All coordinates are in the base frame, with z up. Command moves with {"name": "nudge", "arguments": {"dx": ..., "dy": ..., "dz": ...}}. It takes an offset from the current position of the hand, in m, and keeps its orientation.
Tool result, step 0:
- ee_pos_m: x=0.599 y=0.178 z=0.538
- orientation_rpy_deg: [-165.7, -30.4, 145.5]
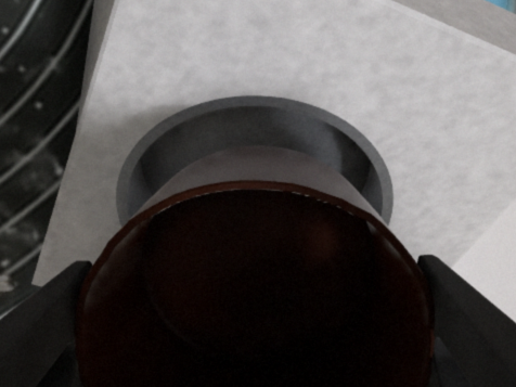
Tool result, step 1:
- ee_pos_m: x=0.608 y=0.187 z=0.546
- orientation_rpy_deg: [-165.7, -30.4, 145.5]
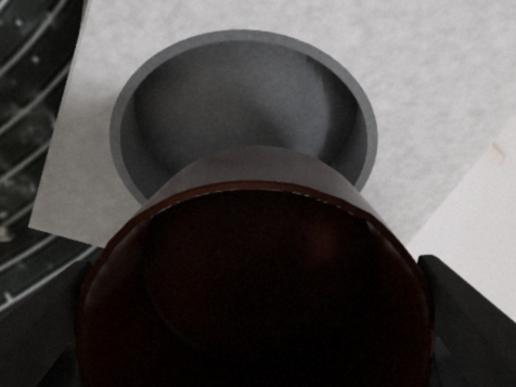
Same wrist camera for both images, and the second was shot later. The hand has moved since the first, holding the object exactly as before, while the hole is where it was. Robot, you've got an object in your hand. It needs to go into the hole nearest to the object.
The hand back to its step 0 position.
{"name": "nudge", "arguments": {"dx": -0.009, "dy": -0.009, "dz": -0.008}}

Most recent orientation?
[-165.7, -30.4, 145.5]
